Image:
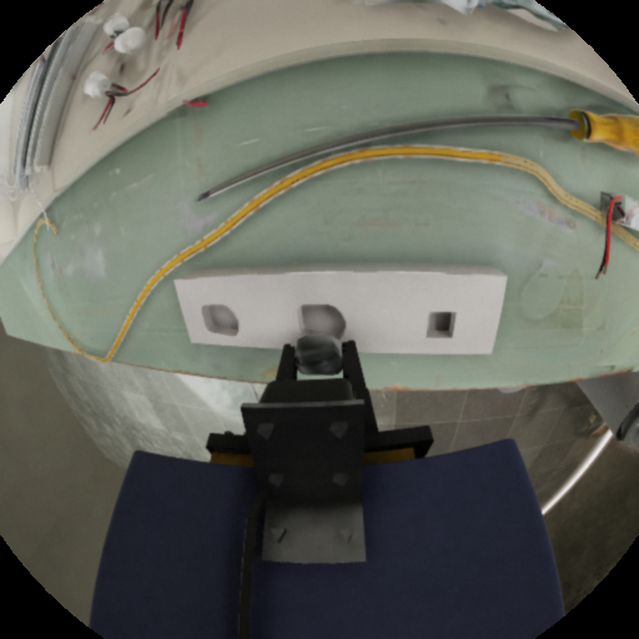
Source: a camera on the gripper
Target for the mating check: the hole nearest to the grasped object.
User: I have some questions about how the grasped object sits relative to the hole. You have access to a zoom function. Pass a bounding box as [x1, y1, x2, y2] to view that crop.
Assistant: [260, 280, 390, 410]
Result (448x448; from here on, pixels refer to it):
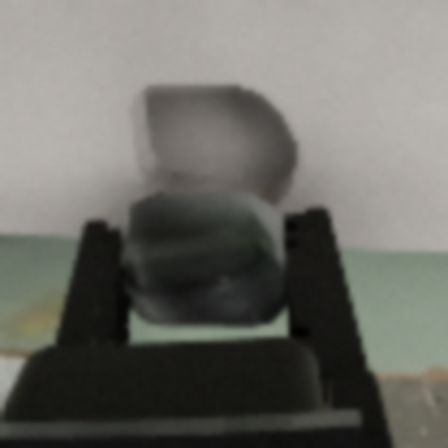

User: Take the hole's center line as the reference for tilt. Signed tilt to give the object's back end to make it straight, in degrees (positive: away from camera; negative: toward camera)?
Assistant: -5°

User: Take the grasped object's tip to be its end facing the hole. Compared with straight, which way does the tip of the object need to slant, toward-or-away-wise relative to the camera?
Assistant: Away from the camera

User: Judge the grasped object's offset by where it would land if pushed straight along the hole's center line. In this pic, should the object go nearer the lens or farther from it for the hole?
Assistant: Nearer

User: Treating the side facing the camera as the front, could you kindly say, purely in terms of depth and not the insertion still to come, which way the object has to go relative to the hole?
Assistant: Toward the front

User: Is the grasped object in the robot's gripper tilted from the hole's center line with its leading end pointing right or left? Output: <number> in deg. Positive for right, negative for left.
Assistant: -14

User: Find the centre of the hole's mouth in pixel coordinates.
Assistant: (214, 148)

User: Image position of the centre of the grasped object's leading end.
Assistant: (210, 233)

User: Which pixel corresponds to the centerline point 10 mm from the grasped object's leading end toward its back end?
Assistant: (211, 273)

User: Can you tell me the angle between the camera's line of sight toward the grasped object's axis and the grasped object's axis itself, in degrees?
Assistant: 41

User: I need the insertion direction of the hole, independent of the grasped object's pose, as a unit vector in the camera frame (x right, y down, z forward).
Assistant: [0.20, -0.43, 0.88]

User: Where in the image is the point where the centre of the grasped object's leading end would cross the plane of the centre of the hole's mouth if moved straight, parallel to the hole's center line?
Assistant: (216, 218)
